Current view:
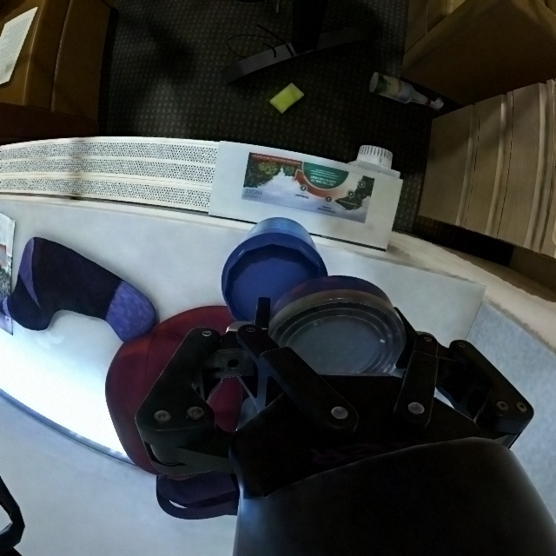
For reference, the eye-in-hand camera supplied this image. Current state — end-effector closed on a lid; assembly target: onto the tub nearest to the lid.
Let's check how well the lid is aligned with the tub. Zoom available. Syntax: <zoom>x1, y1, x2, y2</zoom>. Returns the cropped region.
<zoom>180, 180, 520, 520</zoom>
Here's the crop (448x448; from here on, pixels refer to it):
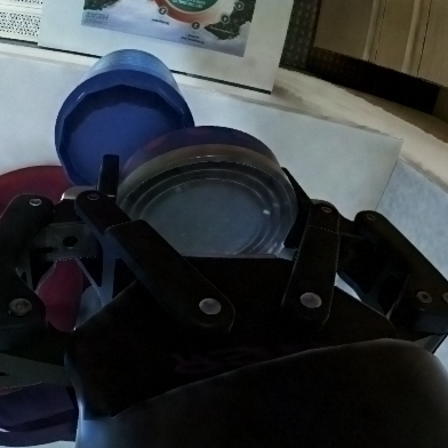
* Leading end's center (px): (199,199)
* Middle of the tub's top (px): (123,149)
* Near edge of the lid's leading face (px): (195,126)
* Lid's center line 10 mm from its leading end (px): (202,216)
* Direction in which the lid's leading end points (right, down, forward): [0.05, -0.53, 0.85]
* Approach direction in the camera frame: [0.02, -0.33, 0.94]
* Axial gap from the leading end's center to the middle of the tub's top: 28.4 mm
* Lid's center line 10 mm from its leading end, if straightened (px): (203,211)
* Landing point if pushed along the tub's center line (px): (191,170)

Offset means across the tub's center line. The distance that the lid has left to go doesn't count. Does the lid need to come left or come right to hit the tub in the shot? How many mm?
Left, 31.4 mm

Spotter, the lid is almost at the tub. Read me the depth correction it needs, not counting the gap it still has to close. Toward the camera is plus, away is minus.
+15.9 mm

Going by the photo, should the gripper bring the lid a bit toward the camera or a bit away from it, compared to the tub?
A bit toward the camera, 15.9 mm.

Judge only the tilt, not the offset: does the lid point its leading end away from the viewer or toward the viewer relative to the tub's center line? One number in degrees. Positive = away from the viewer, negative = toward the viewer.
-12.8

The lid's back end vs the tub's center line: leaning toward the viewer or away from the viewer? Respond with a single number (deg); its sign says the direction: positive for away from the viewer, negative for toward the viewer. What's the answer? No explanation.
12.8
